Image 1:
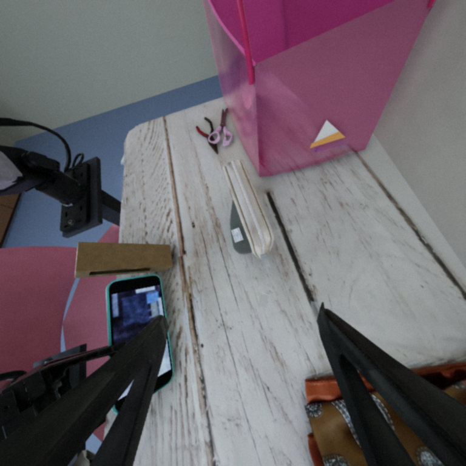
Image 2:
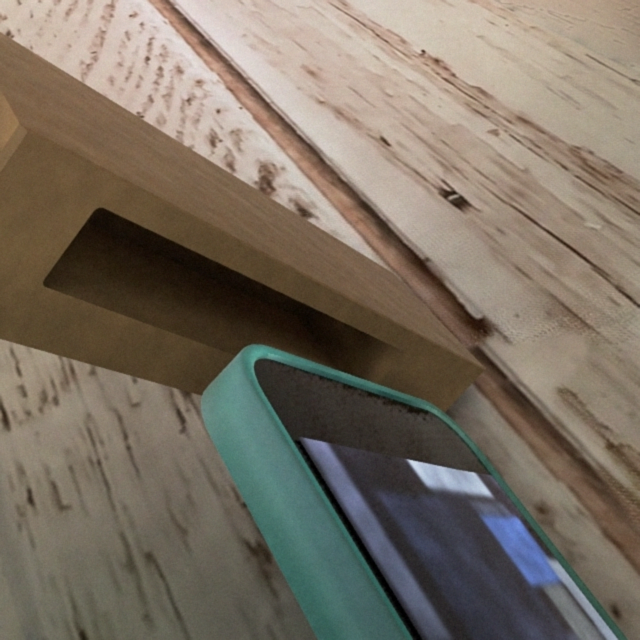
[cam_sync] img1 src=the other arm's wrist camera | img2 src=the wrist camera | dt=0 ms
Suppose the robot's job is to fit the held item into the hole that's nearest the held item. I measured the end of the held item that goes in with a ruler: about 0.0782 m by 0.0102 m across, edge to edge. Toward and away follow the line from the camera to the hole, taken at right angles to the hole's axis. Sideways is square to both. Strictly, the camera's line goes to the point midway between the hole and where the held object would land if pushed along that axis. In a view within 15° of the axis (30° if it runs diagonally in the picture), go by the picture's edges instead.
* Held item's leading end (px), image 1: [135, 277]
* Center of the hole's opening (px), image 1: [123, 271]
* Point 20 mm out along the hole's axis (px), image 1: [124, 283]
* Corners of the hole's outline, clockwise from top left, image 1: [90, 271], [152, 267], [150, 270], [88, 275]
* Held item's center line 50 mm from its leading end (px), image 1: [138, 309]
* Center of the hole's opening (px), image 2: [261, 326]
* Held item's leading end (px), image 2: [338, 392]
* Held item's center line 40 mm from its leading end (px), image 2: [462, 575]
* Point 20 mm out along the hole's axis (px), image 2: [315, 400]
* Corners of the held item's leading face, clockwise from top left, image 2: [246, 336], [433, 401], [401, 431], [205, 380]
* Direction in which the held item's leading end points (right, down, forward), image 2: [-0.48, -0.68, 0.56]
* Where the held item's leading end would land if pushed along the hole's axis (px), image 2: [310, 355]
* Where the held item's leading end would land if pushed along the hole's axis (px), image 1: [135, 270]
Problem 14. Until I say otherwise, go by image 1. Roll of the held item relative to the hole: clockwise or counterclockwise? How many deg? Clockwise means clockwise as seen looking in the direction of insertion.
0 deg
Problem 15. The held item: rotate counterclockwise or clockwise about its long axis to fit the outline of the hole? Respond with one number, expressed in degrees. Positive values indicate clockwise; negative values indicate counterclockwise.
0
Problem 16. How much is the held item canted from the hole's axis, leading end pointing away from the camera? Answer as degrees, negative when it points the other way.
-5
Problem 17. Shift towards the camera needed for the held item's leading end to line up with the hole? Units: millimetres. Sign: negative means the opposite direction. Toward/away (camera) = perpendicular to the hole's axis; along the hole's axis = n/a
5.6
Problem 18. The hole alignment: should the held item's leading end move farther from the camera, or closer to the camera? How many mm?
Closer, 5.6 mm
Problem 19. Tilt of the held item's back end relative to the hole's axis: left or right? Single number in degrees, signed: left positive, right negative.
-2
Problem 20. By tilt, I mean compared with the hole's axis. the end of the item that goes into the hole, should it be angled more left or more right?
right
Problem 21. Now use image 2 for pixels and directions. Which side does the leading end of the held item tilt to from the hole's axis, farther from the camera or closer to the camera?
Closer
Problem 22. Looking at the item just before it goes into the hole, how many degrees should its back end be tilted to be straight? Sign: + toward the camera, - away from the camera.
+5°
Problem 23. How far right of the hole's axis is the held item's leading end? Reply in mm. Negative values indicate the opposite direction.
4.0
